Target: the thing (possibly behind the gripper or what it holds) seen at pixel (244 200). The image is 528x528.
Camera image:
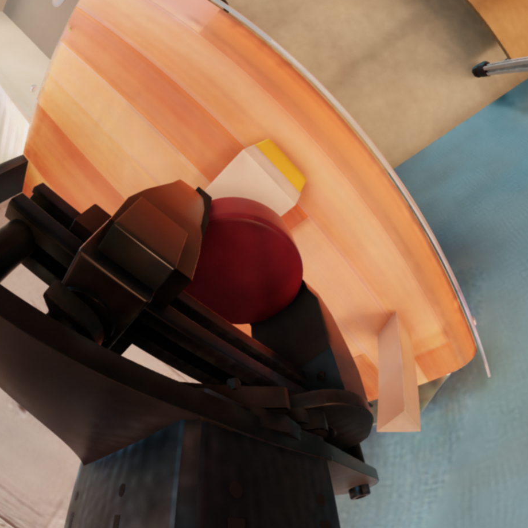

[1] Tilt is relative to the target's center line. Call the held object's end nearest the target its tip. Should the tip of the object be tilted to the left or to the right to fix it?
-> The tip should be tilted to the right.
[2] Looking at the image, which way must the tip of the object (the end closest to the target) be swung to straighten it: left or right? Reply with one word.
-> right
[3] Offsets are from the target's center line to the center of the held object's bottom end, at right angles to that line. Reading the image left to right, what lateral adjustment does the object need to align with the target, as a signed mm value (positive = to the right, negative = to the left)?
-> -4.2 mm
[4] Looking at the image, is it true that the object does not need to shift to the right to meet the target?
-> Yes
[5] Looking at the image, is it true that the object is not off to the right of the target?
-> No
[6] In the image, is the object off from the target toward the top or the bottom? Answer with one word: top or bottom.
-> bottom
